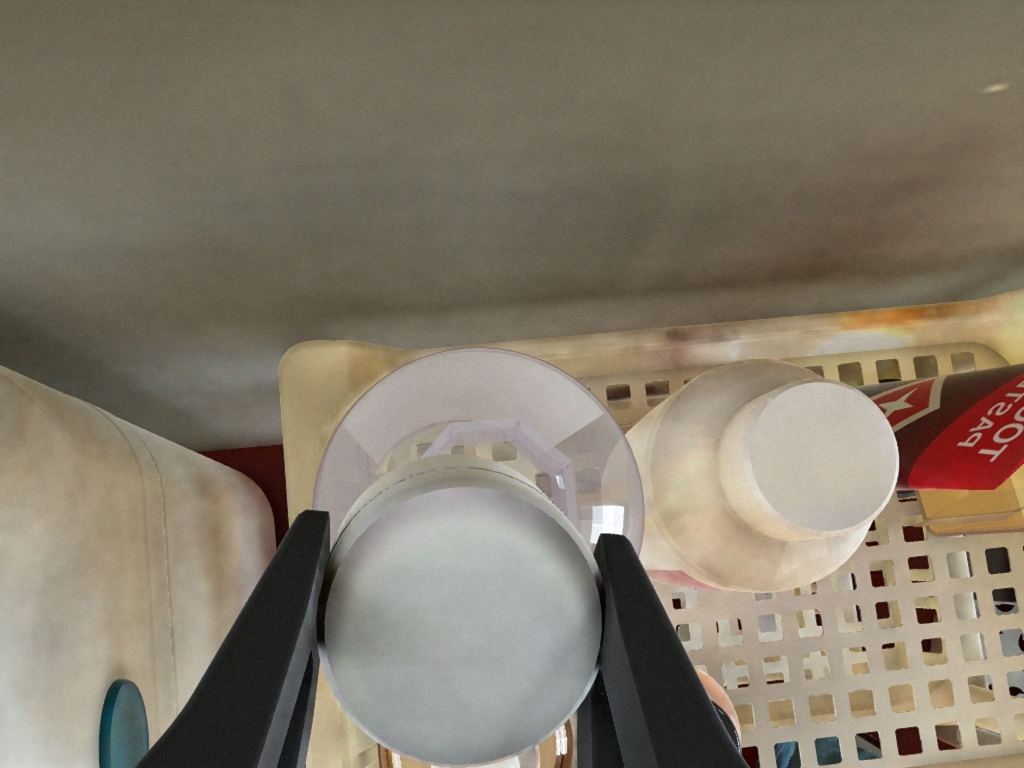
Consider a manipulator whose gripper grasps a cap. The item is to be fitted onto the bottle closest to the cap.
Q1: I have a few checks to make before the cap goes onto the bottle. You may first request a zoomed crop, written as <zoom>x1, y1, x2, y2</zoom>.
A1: <zoom>180, 158, 790, 768</zoom>
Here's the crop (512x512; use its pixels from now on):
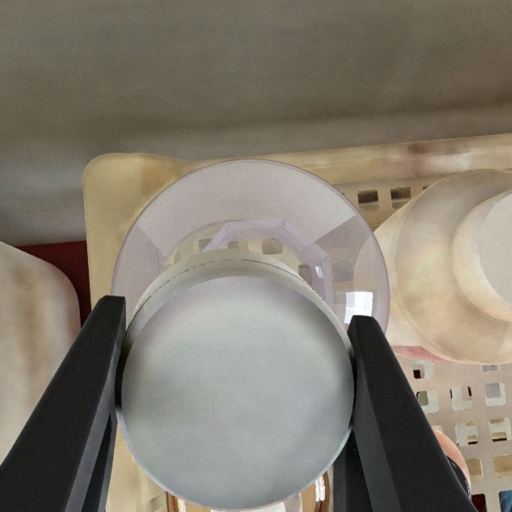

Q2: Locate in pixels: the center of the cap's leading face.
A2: x=229, y=352

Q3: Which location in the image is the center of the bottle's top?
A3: x=262, y=290

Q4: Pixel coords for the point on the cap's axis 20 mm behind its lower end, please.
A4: x=235, y=380

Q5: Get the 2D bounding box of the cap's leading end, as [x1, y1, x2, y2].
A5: [124, 248, 332, 456]

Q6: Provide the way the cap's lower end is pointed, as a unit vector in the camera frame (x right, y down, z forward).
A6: [-0.10, 0.00, 1.00]

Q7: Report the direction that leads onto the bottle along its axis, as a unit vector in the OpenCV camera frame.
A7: [-0.06, 0.17, 0.98]

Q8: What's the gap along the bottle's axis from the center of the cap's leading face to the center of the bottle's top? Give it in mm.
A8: Unclear when looking along the axis: probably 7 to 23 mm. A look from the side would settle it.

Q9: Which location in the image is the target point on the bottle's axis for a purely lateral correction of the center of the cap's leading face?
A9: x=267, y=283

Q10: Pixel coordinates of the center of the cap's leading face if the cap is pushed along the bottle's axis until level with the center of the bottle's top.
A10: x=228, y=351

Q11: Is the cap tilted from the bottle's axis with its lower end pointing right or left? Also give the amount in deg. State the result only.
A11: left, 2 deg

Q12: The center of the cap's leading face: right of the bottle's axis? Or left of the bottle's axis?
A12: left

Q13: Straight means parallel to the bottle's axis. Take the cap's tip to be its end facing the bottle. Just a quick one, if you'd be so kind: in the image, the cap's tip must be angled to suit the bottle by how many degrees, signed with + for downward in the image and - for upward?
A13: +10°

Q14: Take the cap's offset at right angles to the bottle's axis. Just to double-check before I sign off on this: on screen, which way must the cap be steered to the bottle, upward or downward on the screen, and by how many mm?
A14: Upward, 10.6 mm

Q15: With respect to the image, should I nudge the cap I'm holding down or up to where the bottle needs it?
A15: up

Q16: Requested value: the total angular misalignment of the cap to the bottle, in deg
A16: 10 deg
